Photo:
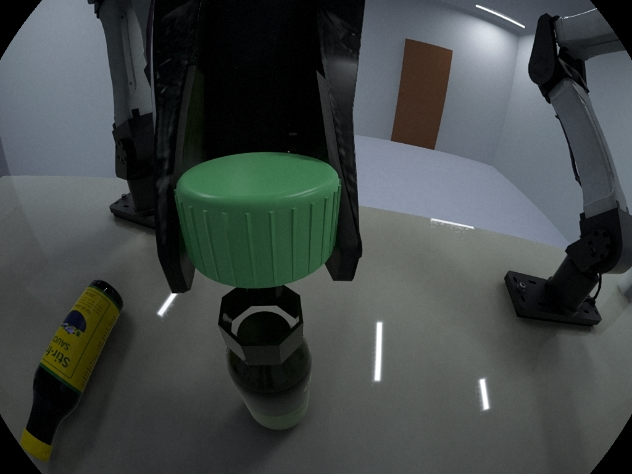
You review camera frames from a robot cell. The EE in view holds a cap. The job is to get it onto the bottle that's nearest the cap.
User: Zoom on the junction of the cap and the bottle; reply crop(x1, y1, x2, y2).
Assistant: crop(120, 140, 440, 460)
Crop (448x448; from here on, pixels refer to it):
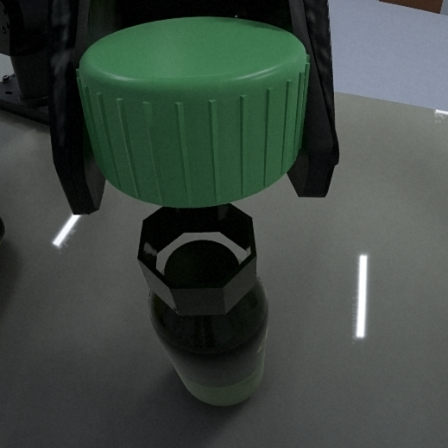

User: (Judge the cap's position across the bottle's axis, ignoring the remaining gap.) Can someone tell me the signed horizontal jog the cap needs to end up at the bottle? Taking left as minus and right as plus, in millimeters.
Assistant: -2.6 mm

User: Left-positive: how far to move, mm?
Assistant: 2.6 mm

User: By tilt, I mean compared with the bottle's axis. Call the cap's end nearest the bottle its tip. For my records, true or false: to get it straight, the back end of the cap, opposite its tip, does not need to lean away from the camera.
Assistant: True

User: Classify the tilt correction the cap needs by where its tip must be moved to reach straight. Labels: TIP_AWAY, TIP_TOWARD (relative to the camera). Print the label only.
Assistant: TIP_AWAY

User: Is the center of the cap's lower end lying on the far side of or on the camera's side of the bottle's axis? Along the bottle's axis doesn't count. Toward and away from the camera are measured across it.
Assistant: Camera's side
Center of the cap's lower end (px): (197, 137)
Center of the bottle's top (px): (196, 238)
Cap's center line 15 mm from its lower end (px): (192, 57)
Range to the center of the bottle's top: 8.9 cm
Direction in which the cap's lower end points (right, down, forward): [-0.05, 0.85, 0.53]
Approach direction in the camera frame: [-0.07, 0.81, 0.59]
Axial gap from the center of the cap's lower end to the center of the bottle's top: 33.3 mm
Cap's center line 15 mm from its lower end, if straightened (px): (192, 60)
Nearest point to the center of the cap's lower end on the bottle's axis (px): (181, 127)
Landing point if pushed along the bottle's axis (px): (208, 248)
